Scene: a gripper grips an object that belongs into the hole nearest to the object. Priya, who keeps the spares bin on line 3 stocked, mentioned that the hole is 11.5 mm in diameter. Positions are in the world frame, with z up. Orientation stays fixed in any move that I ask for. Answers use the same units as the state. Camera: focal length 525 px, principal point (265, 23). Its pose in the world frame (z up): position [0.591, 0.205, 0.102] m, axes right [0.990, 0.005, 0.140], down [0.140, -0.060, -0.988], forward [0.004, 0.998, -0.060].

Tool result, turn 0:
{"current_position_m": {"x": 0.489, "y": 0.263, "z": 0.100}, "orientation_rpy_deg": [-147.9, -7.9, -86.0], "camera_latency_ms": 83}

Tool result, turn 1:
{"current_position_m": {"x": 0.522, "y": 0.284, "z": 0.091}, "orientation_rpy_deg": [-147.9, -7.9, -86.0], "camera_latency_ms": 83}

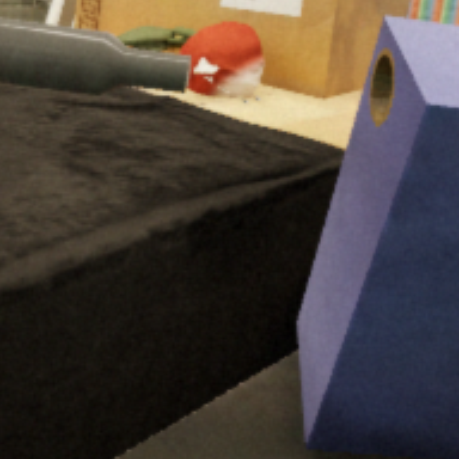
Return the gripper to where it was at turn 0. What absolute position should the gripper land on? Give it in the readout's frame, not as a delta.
{"x": 0.489, "y": 0.263, "z": 0.100}
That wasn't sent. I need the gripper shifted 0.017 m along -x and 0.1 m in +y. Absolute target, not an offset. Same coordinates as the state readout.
{"x": 0.505, "y": 0.384, "z": 0.091}
